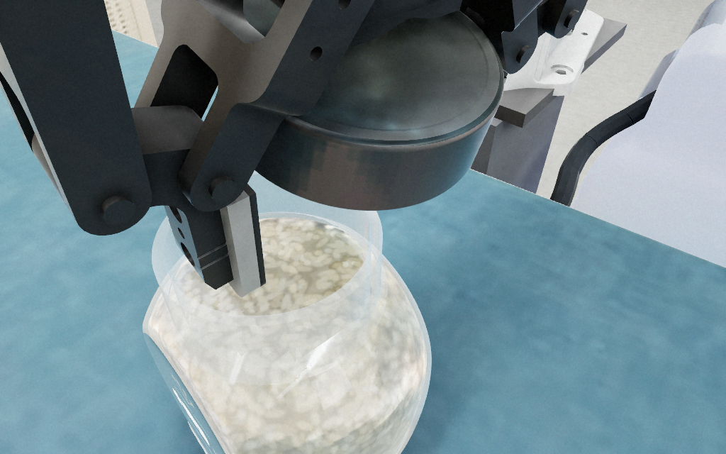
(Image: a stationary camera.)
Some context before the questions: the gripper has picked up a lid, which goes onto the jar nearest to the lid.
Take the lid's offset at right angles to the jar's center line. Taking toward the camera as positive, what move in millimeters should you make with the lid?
12.8 mm
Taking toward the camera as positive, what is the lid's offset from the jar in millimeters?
-12.8 mm
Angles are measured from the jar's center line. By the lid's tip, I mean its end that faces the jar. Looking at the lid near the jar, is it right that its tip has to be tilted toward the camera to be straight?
Yes
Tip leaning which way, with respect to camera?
Away from the camera.
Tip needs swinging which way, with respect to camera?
Toward the camera.
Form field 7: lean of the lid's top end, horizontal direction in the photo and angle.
Right, 9°
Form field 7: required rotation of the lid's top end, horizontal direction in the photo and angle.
Left, 9°
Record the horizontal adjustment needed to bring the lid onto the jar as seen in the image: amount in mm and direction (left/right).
23.9 mm left
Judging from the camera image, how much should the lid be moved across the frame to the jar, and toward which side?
23.9 mm toward the left
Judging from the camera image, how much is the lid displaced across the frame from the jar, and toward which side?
23.9 mm toward the right
